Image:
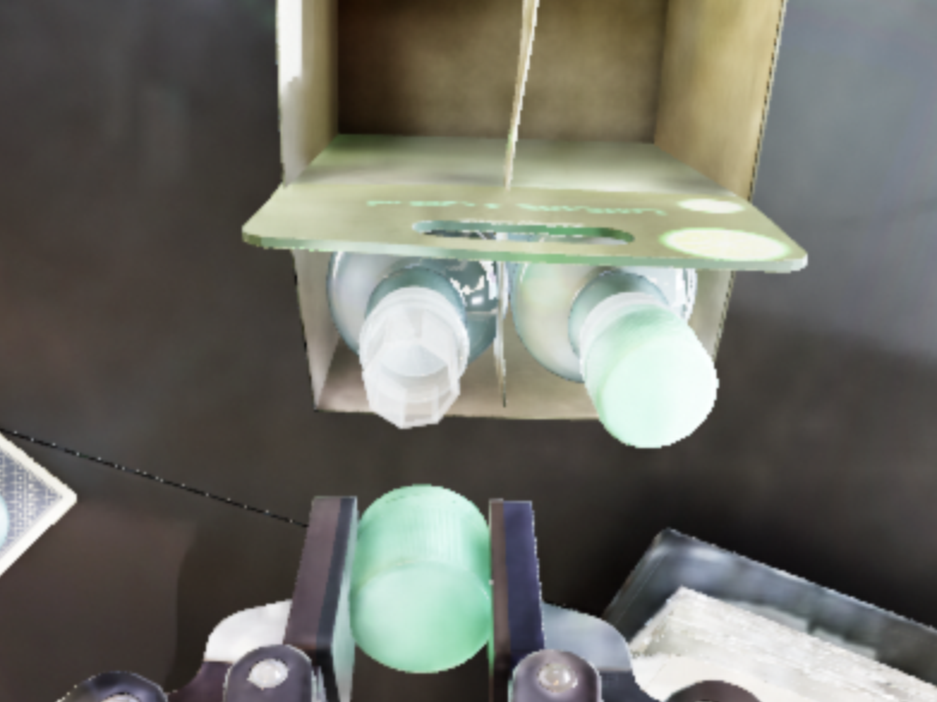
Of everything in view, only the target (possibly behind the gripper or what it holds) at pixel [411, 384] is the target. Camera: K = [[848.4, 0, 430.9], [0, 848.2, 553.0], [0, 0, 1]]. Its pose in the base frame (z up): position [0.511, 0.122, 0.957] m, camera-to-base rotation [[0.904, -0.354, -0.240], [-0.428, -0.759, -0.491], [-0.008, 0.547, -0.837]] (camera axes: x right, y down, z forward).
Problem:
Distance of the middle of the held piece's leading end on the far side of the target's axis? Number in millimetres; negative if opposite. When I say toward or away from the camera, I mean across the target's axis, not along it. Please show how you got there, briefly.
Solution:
Leading end at [422, 542], target at [411, 384]
Gap along the axis ≈ 35.2 mm
Pushed straight on, it lands at [425, 456]
Its miss has a component of 71.4 px to the far side
Scale that way ≈ 4.29 px/mm
Offset = 71.4 / 4.29 = 16.6 mm
=> +16.6
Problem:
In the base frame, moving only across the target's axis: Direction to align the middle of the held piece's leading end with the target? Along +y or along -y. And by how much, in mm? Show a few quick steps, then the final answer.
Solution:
Move right ≈ -3.9 mm, along [0.88, -0.48, 0.00]
Move to the far side ≈ -16.6 mm, along [-0.48, -0.88, 0.00]
y: -3.9 × -0.48 + -16.6 × -0.88 = 16.5 mm
=> +y, 16.5 mm
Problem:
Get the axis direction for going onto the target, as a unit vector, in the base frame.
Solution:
[0.00, 0.00, -1.00]
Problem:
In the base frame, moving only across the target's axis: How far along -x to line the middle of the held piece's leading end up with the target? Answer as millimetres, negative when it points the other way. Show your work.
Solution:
Move right ≈ -3.9 mm, along [0.88, -0.48, 0.00]
Move to the far side ≈ -16.6 mm, along [-0.48, -0.88, 0.00]
x: -3.9 × 0.88 + -16.6 × -0.48 = 4.5 mm
=> -4.5
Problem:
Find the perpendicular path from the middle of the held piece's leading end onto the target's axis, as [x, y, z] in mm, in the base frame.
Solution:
[4.5, 16.5, 0.0]
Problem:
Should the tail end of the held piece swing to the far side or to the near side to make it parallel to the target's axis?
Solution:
Near side
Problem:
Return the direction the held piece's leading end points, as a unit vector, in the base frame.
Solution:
[0.02, 0.03, -1.00]
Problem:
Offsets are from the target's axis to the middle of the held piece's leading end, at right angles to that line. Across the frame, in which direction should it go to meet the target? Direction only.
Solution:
left
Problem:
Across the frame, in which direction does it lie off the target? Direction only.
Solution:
right
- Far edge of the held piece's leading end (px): [419, 594]
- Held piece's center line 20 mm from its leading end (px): [420, 610]
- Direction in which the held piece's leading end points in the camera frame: [0.01, -0.58, 0.81]
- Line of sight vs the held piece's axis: 35°
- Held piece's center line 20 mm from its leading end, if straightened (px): [420, 606]
